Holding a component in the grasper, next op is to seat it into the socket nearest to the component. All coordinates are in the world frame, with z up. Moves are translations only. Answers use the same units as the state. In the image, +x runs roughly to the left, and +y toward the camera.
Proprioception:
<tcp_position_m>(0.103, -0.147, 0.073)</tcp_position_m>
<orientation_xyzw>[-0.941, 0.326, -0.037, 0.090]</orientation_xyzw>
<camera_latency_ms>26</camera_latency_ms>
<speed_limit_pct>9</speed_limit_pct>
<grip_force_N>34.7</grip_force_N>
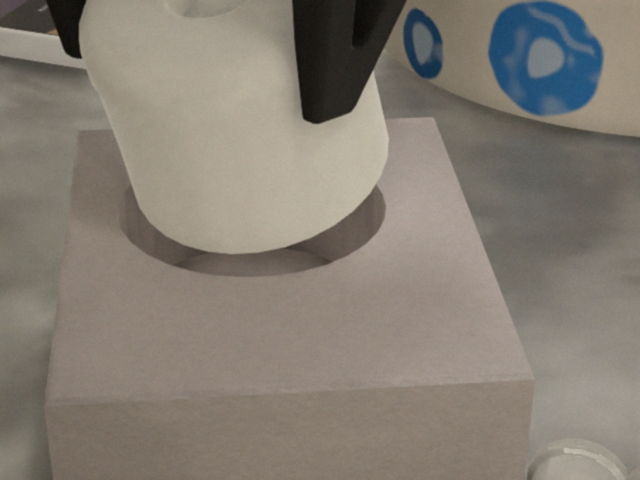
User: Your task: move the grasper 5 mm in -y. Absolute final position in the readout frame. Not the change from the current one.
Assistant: (0.103, -0.152, 0.073)
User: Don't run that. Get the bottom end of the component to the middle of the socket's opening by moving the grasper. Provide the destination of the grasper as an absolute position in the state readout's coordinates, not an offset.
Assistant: (0.105, -0.143, 0.063)
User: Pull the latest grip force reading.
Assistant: 34.7 N
